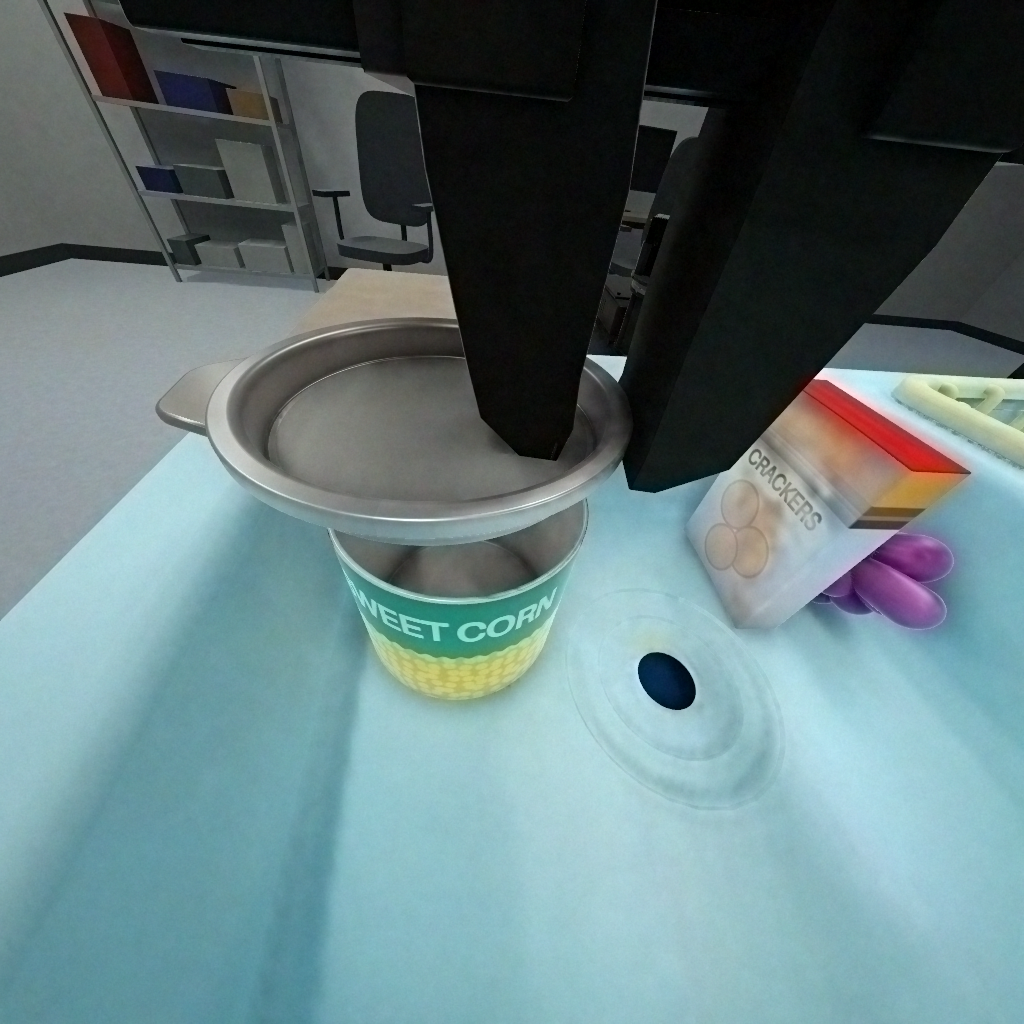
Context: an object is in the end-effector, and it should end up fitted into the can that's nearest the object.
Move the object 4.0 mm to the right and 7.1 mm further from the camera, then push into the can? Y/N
Yes. It's already straight, so go ahead.
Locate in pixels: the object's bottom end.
[442, 428]
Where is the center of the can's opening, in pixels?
[463, 490]
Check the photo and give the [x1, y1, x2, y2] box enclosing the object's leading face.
[266, 364, 594, 547]
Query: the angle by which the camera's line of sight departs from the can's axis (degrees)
48.4
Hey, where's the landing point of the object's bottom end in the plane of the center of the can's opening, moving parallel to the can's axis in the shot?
[446, 512]
